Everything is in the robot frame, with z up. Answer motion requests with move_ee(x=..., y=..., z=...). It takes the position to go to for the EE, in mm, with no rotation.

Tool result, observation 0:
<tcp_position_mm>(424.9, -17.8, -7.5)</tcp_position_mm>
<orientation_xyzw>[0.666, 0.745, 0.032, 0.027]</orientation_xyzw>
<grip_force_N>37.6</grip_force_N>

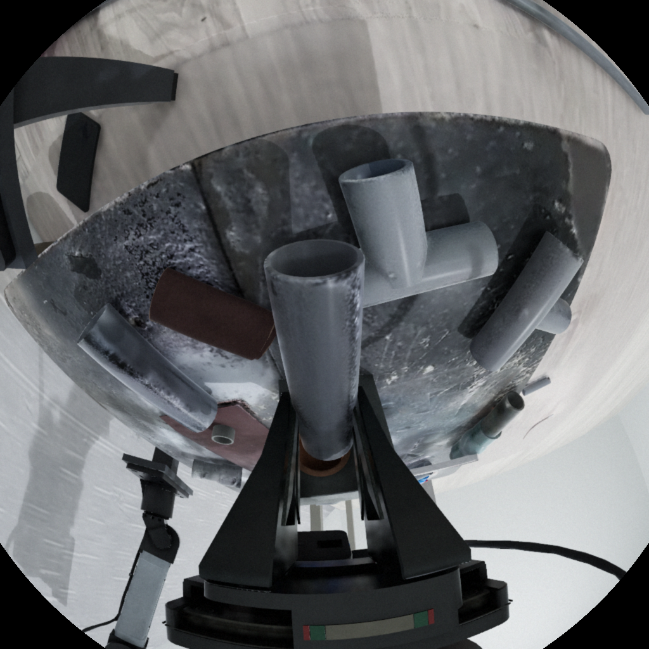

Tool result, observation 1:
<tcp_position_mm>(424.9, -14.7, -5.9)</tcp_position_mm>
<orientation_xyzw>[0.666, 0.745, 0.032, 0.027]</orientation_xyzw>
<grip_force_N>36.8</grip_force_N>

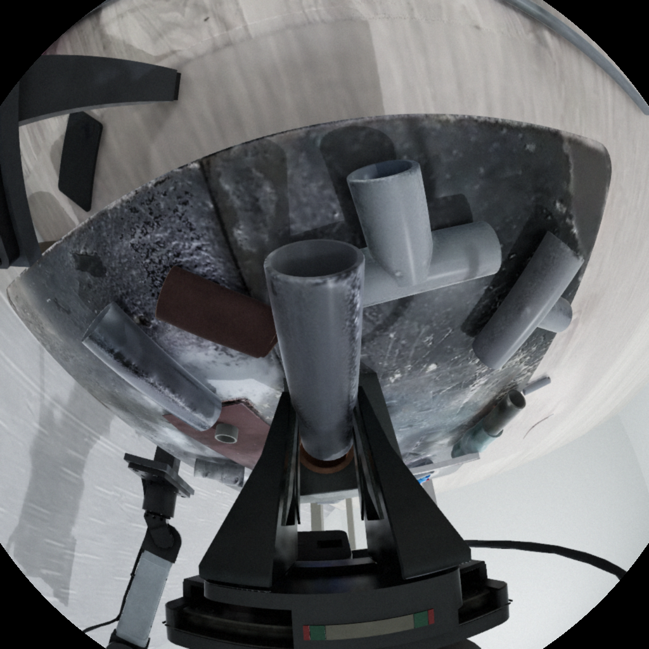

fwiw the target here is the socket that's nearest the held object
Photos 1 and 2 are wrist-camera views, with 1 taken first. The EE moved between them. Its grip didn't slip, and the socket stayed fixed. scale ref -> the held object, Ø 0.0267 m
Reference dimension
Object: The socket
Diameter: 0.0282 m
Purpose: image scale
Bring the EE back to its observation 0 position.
move_ee(x=424.9, y=-17.8, z=-7.5)
